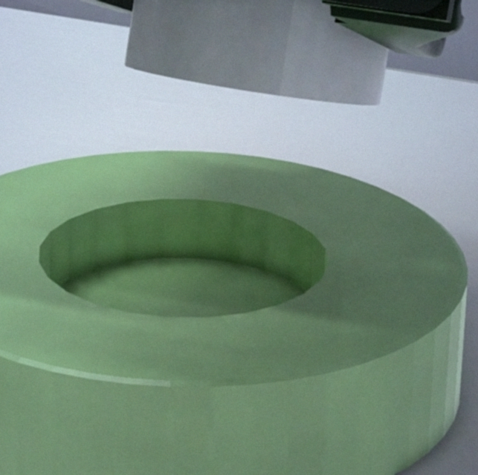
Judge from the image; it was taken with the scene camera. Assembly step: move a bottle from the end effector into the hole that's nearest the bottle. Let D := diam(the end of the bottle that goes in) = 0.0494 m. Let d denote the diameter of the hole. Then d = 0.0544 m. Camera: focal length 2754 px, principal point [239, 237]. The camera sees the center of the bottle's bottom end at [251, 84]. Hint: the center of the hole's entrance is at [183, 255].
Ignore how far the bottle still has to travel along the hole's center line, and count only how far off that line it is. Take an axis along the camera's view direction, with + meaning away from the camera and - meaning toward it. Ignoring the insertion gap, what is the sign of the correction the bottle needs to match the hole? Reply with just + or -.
-
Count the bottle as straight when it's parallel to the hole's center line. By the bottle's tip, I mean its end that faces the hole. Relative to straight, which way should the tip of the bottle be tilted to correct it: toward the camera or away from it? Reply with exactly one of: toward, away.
away
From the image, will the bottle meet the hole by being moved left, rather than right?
Yes
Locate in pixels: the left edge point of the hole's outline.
[38, 251]
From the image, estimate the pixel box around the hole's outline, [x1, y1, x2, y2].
[38, 198, 328, 317]
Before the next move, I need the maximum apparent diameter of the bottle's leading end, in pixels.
259 px
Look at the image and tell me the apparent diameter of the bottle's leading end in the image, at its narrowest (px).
14 px
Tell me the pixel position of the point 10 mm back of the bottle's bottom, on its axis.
[259, 32]
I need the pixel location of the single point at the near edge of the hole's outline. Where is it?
[180, 317]
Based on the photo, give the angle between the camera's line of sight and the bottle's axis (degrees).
87°
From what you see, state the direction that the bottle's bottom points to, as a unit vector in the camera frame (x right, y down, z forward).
[-0.15, 0.98, 0.11]
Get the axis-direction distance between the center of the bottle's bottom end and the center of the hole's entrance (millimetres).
26.6 mm
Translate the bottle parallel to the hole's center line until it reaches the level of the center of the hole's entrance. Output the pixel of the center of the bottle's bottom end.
[247, 211]
